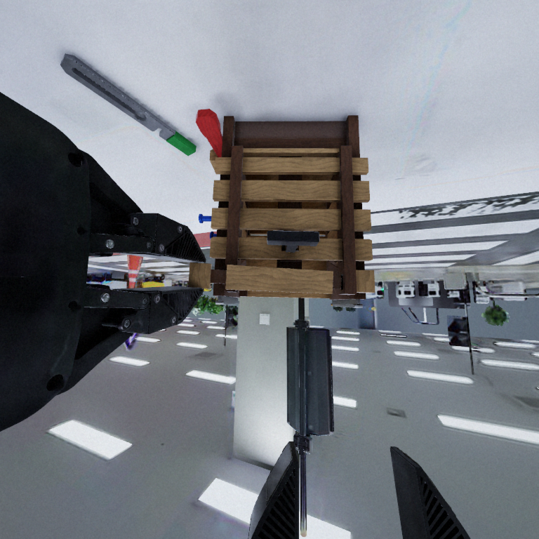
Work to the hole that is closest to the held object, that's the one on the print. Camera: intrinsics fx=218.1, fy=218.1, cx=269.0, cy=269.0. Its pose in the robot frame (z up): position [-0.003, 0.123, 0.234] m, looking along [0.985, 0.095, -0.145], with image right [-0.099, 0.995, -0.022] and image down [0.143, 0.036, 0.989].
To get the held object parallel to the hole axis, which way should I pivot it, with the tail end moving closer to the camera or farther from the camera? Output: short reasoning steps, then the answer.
If it were straight, the held object would be seen about 74° from end-on
It's seen about 62° from end-on
Its tail end leans 74 - 62 = 12° closer to the camera, so its leading end points farther from the camera
So: farther

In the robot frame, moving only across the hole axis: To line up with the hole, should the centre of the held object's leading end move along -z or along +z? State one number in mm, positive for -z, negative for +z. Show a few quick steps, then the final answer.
Move down in the image ≈ -0.6 mm, along [0.09, 0.01, 1.00]
Move farther from the camera ≈ 2.5 mm, along [0.99, 0.13, -0.09]
z: -0.6 × 1.0 + 2.5 × -0.09 = -0.8 mm
So: +0.8

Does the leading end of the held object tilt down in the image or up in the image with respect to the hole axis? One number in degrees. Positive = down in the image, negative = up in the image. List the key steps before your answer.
Leading end at (340, 282)
50 mm back along its center line: (291, 280)
If it were straight, that would be at (289, 281)
The difference has a component of 1.5 px up in the image
At about 1.03 px/mm, that's 1.5 / 1.03 = 1.5 mm
Its tail end leans asin(1.5 / 50) = 2° that way, so its leading end points down in the image
So: +2

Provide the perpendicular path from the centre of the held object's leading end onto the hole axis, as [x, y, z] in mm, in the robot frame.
[2.4, 0.3, -0.8]

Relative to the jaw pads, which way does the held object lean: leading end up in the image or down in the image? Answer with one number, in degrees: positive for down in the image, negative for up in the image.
0

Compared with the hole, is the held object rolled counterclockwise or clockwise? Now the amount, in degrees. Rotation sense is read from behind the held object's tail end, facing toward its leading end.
Can't tell exactly from this view: probably between 40 degrees clockwise and 1 degree clockwise. A closer look or another angle would help.

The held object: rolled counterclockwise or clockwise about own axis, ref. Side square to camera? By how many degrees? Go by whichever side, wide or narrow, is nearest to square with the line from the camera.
Unclear from this view: probably between 24 degrees clockwise and 15 degrees counterclockwise. A closer look or another angle would help.

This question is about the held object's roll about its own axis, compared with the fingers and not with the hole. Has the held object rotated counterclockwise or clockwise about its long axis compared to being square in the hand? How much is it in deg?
Hard to tell from this view: somewhere between 22 degrees clockwise and 17 degrees counterclockwise. A closer look or another angle would help.

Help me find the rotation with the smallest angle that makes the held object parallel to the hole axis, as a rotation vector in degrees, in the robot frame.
[0, 0, 12]

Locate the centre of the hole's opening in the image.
(341, 282)

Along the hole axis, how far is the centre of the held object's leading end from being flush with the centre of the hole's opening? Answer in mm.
2.1 mm

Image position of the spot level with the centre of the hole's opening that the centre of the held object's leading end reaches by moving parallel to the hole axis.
(342, 282)
